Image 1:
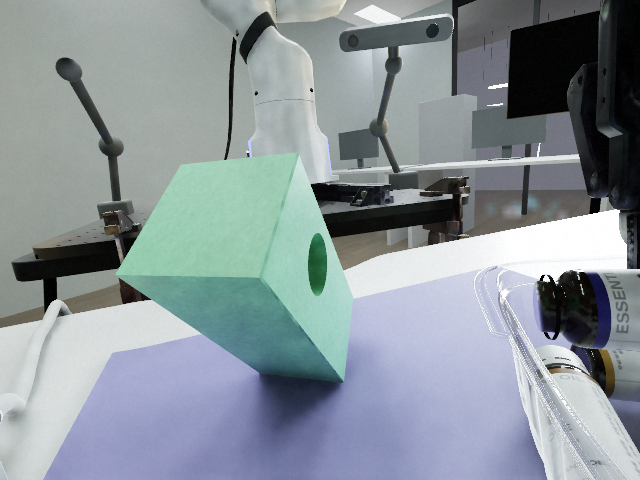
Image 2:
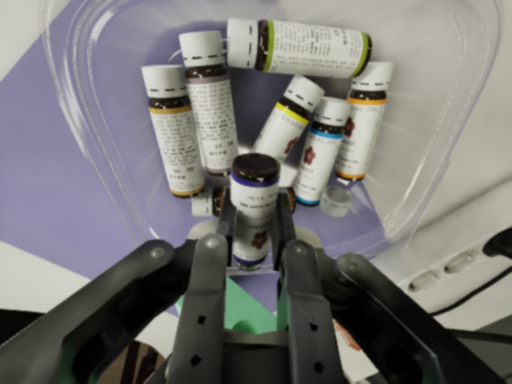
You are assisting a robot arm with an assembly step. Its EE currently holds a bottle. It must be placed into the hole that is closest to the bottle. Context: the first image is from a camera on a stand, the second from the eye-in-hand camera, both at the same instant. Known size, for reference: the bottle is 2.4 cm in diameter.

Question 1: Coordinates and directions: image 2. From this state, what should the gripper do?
Tilt the bottle's tail end 4° to the left, pivoting on its leading end. Move the bottle 4 mm to the left and 12 mm toward the viewer. Then guide it straight in.

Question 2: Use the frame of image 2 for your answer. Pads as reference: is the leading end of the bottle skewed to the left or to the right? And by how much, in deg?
1° right
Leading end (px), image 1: (539, 306)
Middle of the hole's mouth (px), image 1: (318, 264)
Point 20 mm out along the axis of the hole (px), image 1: (368, 264)
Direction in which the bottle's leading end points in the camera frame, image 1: [-0.93, 0.03, 0.36]
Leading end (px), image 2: (248, 259)
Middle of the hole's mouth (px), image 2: (245, 336)
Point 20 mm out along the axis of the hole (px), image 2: (245, 323)
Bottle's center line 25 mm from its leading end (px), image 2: (251, 231)
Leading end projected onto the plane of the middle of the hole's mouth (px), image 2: (250, 319)
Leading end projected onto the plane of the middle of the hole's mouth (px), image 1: (317, 297)

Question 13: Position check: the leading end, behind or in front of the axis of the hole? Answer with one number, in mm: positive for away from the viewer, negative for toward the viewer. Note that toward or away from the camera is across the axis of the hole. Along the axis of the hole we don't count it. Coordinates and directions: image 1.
-1
